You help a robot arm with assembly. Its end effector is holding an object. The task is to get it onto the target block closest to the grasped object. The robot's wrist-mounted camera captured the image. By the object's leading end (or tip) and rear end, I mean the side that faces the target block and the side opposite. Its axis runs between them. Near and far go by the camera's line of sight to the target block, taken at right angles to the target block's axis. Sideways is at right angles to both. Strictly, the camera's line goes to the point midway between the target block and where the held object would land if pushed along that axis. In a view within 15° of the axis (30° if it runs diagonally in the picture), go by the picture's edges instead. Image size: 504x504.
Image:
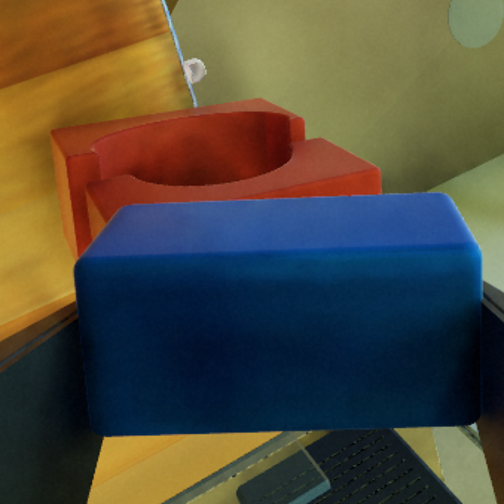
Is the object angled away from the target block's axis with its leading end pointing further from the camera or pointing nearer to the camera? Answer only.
Further

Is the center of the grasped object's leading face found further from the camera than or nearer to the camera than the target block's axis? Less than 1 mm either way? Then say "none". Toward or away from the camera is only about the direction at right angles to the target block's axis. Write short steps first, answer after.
Leading end at [286, 269], target block at [262, 261]
Gap along the axis ≈ 16.5 mm
Pushed straight on, it lands at [254, 238]
Its miss has a component of 22.2 px nearer to the camera
Scale that way ≈ 4.09 px/mm
Offset = 22.2 / 4.09 = 5.4 mm
So: Nearer

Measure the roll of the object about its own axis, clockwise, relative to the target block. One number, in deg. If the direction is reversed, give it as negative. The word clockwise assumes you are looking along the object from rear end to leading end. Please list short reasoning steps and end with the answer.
Across its leading end, its midline runs from [127, 275] to [448, 263]
Matched to the target block, that would run from [127, 279] to [448, 260]
So it's rolled about 1° clockwise
So: 1

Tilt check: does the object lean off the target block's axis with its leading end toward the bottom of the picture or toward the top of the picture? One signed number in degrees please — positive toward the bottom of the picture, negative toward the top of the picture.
-18
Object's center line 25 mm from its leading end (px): [282, 337]
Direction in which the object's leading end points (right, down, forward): [0.02, -0.18, 0.98]
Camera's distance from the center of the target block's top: 15.3 cm
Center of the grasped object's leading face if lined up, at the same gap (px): [296, 294]
